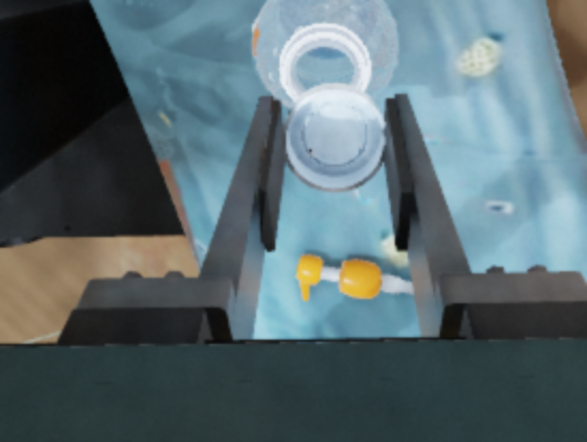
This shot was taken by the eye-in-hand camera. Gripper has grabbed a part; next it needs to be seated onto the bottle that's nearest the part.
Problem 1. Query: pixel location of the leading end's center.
(334, 131)
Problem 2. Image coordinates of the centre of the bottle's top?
(324, 78)
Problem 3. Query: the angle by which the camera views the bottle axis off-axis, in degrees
15 deg
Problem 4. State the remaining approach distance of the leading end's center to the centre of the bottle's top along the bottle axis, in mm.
Hard to tell from this far: roughly 27 to 47 mm. A closer look would settle it.
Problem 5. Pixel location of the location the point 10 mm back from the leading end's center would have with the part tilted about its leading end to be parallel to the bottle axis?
(334, 142)
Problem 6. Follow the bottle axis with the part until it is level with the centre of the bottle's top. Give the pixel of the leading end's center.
(334, 101)
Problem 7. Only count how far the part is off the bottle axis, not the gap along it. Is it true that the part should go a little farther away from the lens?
No
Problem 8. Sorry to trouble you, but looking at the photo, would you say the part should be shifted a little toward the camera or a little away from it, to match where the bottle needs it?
toward
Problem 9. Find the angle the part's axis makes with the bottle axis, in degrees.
5 deg
